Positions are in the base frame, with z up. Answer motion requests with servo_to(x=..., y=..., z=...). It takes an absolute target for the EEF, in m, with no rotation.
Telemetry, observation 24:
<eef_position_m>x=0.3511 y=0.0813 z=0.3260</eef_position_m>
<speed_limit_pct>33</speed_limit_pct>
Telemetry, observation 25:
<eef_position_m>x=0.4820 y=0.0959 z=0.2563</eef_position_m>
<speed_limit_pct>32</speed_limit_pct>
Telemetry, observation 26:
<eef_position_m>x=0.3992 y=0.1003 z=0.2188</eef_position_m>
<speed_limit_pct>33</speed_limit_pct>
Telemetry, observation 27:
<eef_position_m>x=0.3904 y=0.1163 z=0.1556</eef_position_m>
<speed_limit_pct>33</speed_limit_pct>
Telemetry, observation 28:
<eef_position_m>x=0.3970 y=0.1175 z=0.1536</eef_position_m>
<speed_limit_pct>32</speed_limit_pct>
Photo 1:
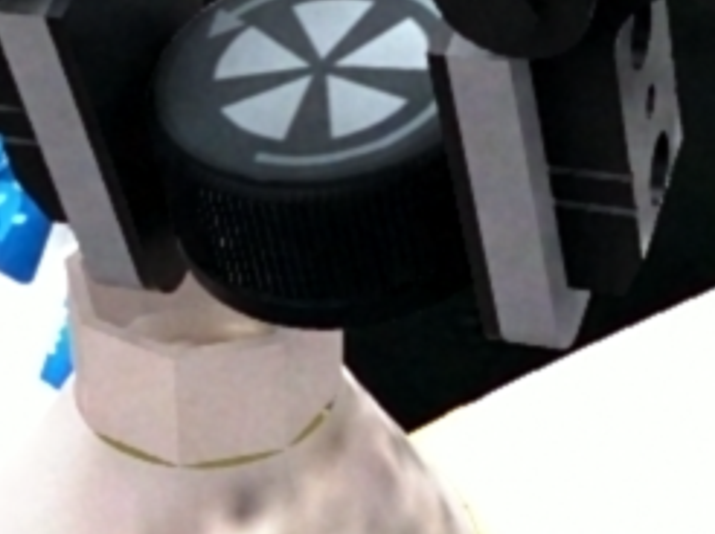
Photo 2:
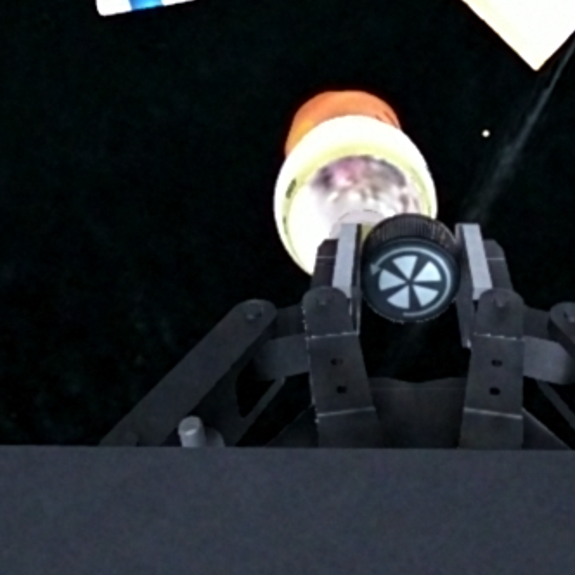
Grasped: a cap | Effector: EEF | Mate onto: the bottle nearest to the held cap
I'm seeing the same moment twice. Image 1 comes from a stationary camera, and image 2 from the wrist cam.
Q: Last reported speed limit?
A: 32%
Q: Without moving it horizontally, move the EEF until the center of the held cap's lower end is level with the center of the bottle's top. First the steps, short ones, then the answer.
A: Now at x=0.3970 y=0.1175 z=0.1536
Move by x=0.0000 y=0.0000 z=-0.0091
x: 0.3970 + 0.0000 = 0.3970
y: 0.1175 + 0.0000 = 0.1175
z: 0.1536 - 0.0091 = 0.1445
=> servo_to(x=0.3970, y=0.1175, z=0.1445)
